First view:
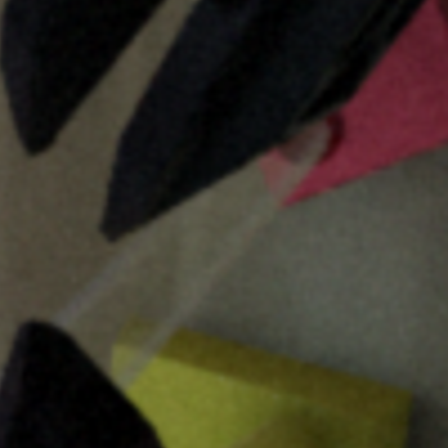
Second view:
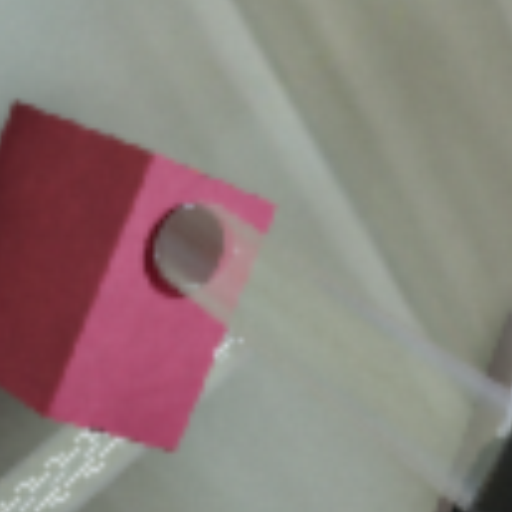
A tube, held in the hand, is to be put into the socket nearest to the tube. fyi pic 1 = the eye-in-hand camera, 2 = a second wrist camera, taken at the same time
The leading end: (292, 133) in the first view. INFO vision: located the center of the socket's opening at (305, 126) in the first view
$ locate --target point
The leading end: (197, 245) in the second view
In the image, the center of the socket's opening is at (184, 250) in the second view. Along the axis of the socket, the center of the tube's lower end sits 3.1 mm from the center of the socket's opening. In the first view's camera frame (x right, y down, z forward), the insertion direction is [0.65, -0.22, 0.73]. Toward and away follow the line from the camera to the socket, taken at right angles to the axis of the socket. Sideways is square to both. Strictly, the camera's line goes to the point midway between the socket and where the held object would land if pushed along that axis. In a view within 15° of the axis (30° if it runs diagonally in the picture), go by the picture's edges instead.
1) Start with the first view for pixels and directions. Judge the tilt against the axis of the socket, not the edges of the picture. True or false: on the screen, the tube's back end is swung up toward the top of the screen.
False

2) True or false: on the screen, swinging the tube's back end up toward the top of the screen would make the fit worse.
False

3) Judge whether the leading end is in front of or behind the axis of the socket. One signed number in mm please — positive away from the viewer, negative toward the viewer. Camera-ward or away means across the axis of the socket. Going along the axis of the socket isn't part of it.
1.6

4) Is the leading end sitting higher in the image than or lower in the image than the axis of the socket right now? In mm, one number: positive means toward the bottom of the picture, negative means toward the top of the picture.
0.6

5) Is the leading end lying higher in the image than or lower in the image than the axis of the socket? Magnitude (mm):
lower, 0.6 mm

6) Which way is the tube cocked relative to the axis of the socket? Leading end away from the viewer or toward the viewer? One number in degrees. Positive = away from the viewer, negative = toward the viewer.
7

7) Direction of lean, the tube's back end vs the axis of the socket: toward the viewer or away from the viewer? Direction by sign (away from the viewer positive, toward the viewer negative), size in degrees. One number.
-7

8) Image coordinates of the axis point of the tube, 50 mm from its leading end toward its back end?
(210, 222)

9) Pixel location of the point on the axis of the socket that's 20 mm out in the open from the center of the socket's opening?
(259, 138)

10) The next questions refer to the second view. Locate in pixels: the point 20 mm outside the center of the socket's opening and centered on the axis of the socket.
(259, 284)

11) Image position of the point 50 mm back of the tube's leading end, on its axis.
(331, 340)

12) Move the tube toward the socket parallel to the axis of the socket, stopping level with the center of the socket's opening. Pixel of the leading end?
(186, 240)

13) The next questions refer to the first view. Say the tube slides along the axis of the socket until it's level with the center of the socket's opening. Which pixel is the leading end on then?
(299, 131)

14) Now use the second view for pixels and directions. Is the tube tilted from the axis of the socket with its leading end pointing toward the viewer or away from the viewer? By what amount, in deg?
away, 14°

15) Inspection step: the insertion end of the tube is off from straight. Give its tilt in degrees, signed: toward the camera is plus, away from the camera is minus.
-14°
